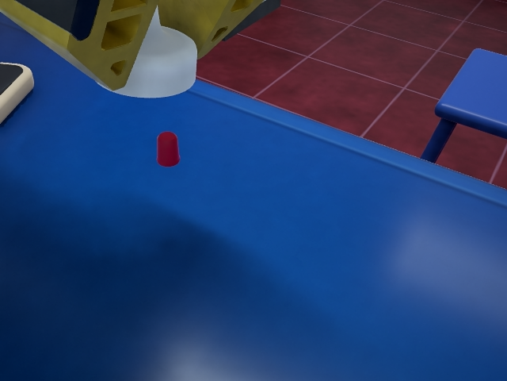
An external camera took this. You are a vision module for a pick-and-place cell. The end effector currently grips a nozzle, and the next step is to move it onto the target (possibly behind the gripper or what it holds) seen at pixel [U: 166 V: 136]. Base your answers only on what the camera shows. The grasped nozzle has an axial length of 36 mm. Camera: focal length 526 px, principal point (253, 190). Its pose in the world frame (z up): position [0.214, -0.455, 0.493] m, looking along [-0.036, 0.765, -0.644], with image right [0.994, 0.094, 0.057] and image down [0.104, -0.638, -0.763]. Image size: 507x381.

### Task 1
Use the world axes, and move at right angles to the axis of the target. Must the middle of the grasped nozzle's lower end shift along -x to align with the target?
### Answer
No
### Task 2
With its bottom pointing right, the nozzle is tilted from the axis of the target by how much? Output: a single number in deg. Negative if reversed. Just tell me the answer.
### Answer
-5
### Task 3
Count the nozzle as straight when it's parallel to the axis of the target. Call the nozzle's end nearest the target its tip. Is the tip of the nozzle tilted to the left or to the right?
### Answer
The tip is tilted to the left.
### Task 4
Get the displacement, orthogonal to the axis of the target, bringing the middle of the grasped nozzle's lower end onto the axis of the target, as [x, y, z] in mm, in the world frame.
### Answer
[5.1, 3.6, 0.0]
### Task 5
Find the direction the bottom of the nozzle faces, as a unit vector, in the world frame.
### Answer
[-0.06, -0.08, -0.99]
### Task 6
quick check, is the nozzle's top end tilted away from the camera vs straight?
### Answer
yes
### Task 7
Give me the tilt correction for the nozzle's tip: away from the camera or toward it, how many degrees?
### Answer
Away from the camera, 4°
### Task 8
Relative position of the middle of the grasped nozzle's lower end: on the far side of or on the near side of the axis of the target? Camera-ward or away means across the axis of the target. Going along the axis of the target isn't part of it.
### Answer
Near side
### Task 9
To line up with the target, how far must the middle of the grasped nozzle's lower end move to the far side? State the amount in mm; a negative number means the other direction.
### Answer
2.1
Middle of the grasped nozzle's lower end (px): (144, 75)
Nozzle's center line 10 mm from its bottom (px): (144, 44)
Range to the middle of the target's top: 19.0 cm
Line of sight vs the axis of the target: 56°
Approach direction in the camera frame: [-0.06, 0.76, 0.64]
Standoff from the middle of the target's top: 25.1 mm
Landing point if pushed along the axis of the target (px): (150, 140)
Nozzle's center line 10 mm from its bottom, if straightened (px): (142, 45)
